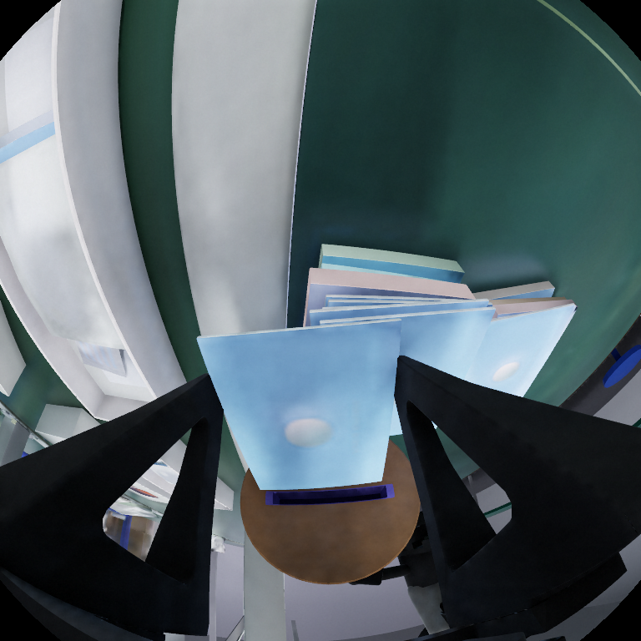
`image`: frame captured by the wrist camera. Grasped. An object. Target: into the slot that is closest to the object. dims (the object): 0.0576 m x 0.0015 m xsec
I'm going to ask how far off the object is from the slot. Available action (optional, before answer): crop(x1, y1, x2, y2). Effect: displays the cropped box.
crop(120, 300, 420, 600)
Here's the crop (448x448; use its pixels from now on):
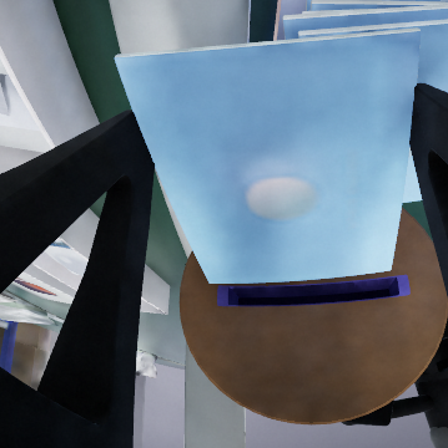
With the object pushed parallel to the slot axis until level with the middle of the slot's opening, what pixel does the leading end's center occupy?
(303, 295)
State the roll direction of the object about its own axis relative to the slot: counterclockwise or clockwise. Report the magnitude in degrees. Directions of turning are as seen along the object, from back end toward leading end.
1° counterclockwise
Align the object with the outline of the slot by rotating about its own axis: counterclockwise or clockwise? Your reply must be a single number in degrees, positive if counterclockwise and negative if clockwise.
-1
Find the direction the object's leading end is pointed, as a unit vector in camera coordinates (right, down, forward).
[0.08, 0.87, 0.48]
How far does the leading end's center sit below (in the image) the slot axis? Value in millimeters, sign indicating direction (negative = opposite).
0.3
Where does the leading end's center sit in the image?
(299, 279)
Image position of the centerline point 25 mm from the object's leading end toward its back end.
(292, 237)
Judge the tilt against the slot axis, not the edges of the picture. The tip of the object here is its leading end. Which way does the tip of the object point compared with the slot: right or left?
Right
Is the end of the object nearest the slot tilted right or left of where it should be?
right
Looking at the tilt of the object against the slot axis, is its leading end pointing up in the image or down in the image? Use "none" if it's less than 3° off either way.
down
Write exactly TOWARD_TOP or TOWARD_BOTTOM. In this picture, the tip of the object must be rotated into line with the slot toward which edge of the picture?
TOWARD_TOP
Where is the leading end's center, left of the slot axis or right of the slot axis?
left
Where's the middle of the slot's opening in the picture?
(313, 294)
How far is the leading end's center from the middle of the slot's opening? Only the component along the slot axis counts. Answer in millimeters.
Hard to tell when looking along the axis: roughly 13 to 30 mm. A look from the side would help.
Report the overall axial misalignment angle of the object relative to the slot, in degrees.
14
